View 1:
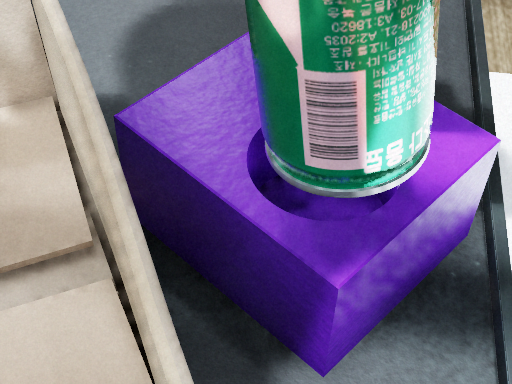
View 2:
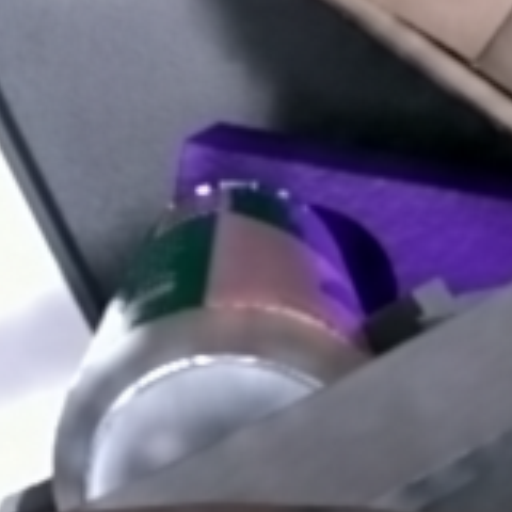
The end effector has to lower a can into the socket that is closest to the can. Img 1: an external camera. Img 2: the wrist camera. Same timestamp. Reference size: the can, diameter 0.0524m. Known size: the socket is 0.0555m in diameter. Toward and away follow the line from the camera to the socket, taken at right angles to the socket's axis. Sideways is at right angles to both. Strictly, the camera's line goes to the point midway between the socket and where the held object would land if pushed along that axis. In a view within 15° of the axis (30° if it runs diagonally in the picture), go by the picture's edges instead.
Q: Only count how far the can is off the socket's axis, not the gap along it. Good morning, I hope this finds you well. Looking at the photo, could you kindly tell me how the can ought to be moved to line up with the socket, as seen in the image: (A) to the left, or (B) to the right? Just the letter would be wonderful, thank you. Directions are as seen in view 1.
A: A
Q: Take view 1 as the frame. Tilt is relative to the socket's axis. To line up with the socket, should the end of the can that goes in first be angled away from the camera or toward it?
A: away
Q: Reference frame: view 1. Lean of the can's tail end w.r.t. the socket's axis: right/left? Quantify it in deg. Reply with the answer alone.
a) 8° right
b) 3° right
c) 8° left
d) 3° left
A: c
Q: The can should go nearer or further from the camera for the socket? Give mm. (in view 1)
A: Further, 15.5 mm.
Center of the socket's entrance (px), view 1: (324, 160)
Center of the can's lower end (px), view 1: (346, 140)
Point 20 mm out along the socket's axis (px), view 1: (329, 119)
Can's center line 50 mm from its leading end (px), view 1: (341, 3)
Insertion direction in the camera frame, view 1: [-0.02, 0.66, 0.75]
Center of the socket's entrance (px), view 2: (297, 301)
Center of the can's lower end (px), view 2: (238, 281)
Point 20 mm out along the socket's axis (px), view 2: (289, 320)
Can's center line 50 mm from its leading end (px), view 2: (236, 335)
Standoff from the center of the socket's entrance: 26.4 mm
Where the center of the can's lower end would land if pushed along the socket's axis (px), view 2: (253, 259)
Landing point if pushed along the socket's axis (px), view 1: (338, 195)
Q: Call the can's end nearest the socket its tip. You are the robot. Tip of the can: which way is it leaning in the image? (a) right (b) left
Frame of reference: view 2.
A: b
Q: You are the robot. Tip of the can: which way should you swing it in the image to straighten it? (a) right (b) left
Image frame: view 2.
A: a
